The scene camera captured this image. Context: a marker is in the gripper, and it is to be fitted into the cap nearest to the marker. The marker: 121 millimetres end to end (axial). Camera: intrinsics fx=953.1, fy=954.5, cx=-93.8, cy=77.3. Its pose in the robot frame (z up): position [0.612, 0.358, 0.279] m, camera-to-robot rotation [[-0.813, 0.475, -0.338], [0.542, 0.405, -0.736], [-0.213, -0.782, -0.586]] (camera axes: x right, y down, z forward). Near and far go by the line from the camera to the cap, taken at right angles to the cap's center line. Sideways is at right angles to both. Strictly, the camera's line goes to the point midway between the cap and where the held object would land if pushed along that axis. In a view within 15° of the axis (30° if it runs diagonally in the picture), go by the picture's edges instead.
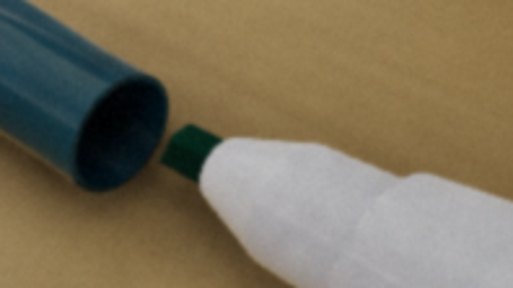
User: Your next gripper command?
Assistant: Tilt the marker's tail end 2 deg down in the image and 2 deg farther from the camera, pivoting on its leading end. Then push it straight in.
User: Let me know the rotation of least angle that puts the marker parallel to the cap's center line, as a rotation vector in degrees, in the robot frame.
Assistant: [-3, 0, -1]
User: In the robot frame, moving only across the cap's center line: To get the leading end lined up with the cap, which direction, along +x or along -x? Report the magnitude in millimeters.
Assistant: +x, 0.4 mm
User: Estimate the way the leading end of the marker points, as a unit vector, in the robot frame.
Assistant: [0.01, -1.00, -0.07]
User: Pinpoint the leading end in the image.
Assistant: (165, 144)
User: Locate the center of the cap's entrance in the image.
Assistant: (121, 135)
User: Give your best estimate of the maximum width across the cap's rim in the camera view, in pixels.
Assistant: 120 px
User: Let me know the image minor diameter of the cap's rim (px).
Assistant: 71 px
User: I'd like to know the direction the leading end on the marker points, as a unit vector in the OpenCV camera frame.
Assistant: [-0.53, -0.35, 0.77]
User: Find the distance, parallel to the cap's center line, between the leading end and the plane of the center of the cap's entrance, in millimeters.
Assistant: 6.2 mm
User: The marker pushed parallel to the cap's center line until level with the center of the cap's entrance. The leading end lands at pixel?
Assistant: (122, 118)
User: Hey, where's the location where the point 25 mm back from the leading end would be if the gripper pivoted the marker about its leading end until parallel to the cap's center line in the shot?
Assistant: (388, 279)
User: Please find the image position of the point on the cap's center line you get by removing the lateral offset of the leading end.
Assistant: (163, 161)
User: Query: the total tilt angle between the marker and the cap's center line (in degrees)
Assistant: 3 deg
